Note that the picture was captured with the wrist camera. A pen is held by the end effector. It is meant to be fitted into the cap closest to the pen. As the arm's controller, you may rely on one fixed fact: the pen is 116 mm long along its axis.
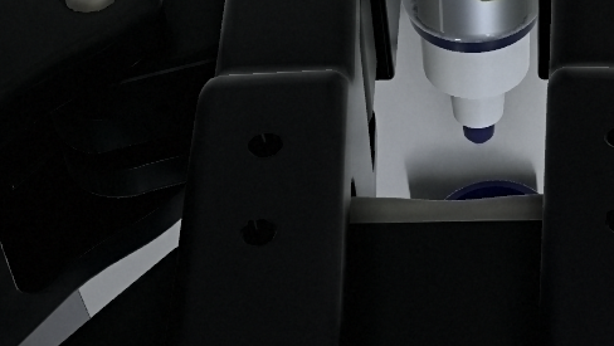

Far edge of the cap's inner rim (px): (485, 186)
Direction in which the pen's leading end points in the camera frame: [-0.02, 0.75, 0.66]
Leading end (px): (479, 146)
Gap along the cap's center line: 17.0 mm
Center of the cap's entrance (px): (491, 223)
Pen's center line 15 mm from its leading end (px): (476, 68)
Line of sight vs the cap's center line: 42°
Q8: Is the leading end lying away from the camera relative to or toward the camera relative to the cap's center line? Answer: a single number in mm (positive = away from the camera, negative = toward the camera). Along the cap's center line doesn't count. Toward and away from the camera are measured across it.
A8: -0.4
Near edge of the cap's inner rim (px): (496, 262)
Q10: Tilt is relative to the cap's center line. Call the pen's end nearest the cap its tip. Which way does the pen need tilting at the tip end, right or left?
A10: Right
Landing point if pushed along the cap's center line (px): (490, 226)
